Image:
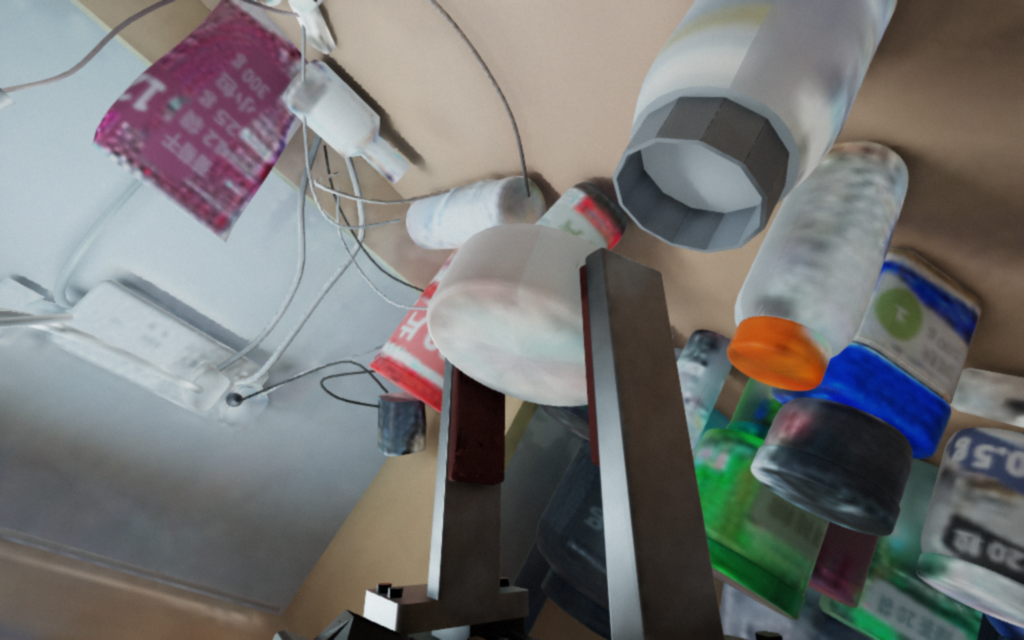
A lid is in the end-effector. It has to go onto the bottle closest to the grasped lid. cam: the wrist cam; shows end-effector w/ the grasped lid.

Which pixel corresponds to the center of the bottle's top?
(683, 201)

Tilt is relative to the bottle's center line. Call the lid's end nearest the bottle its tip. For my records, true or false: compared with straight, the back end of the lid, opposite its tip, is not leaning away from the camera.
True

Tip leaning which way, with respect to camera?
Away from the camera.

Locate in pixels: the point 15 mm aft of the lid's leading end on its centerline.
(526, 339)

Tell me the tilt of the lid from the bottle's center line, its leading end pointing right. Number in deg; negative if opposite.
-11

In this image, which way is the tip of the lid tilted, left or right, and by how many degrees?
Left, 11 degrees

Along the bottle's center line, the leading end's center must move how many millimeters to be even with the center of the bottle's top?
47 mm

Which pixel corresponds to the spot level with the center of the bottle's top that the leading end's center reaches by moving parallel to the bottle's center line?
(620, 172)

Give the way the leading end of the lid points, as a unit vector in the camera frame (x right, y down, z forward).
[0.30, -0.77, 0.56]

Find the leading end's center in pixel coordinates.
(542, 295)

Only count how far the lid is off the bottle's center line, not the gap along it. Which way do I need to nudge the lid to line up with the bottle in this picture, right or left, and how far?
Right, 21 mm

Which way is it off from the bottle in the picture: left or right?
Left

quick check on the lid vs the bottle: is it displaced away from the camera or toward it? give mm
away from the camera, 2 mm

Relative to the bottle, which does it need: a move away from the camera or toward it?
toward

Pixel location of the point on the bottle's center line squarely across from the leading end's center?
(610, 332)
